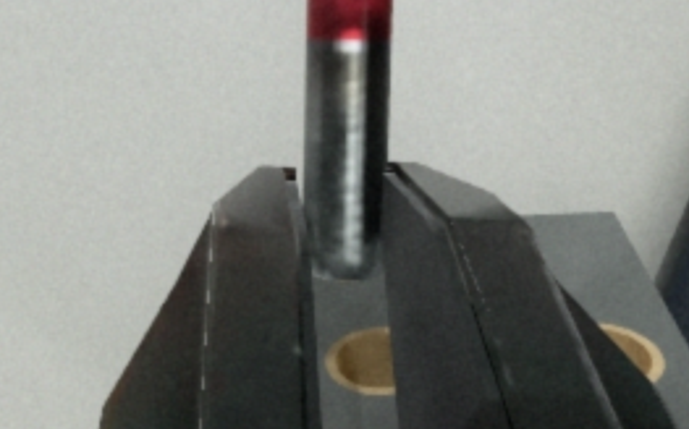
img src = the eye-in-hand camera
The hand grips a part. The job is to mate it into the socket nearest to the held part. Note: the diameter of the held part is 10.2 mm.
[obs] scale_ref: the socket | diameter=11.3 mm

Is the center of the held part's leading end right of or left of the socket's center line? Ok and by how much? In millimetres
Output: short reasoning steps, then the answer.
Leading end at [342, 272], socket at [379, 359]
Gap along the axis ≈ 13.2 mm
Pushed straight in, it lands at [350, 361]
Its miss has a component of 29.1 px left
Scale that way ≈ 7.8 px/mm
Offset = 29.1 / 7.8 = 3.7 mm
Answer: Left, 3.7 mm

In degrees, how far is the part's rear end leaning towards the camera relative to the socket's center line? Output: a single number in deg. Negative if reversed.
-13

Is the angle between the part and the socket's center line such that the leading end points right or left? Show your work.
Leading end at [342, 272]
30 mm back along its center line: [348, 29]
If it were straight, that would be at [321, 40]
The difference has a component of 28.2 px right
At about 8.66 px/mm, that's 28.2 / 8.66 = 3.3 mm
Its rear end leans asin(3.3 / 30) = 6° that way, so its leading end points left
Answer: Left

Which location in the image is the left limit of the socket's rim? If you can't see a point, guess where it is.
[335, 361]

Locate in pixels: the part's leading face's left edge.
[300, 270]

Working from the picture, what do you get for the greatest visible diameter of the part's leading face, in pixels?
83 px

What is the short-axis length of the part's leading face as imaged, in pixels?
25 px

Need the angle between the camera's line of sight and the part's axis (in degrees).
72 degrees
